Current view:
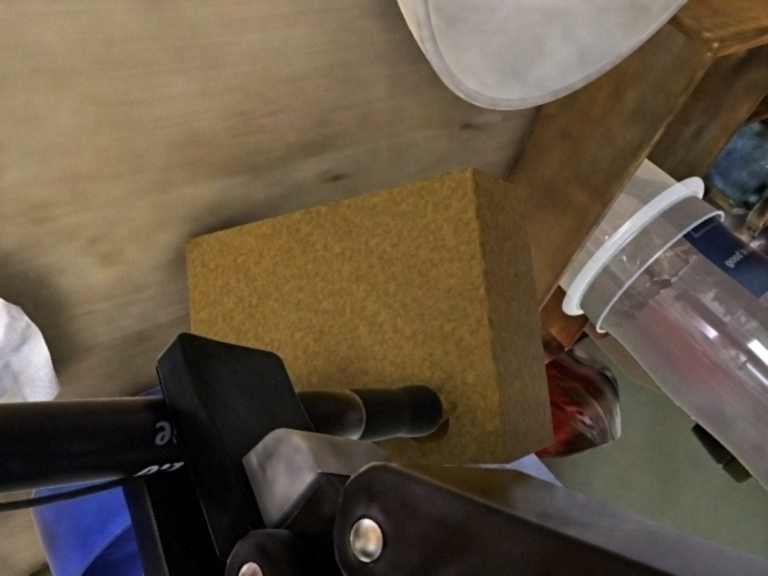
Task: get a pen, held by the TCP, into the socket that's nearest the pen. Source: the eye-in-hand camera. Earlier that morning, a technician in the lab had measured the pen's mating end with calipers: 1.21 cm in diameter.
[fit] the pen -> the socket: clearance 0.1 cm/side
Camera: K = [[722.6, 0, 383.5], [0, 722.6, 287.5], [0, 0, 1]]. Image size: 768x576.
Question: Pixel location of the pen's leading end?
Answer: (452, 407)
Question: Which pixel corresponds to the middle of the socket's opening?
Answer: (425, 419)
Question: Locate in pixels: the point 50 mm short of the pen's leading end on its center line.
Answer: (331, 418)
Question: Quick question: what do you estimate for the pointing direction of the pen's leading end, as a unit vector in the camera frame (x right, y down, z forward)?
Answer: [0.56, 0.09, 0.82]
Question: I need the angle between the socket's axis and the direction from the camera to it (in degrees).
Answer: 30°
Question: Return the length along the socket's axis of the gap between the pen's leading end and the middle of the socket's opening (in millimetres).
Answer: 2 mm
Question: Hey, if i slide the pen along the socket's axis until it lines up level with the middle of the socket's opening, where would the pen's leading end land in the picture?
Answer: (456, 406)
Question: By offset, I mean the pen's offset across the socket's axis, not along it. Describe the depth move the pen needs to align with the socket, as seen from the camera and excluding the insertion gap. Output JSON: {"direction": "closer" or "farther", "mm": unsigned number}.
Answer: {"direction": "farther", "mm": 10}
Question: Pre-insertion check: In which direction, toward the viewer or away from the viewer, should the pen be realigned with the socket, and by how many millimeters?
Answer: Away from the viewer, 10 mm
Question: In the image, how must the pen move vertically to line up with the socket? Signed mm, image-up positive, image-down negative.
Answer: -1 mm
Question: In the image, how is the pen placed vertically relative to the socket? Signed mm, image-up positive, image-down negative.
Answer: +1 mm
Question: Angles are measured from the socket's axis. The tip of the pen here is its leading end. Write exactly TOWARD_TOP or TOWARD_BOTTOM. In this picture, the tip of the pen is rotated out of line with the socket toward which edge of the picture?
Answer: TOWARD_BOTTOM
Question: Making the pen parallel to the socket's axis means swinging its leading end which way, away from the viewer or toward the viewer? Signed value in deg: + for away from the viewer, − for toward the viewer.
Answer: 1
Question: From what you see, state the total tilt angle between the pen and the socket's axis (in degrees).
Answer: 4°
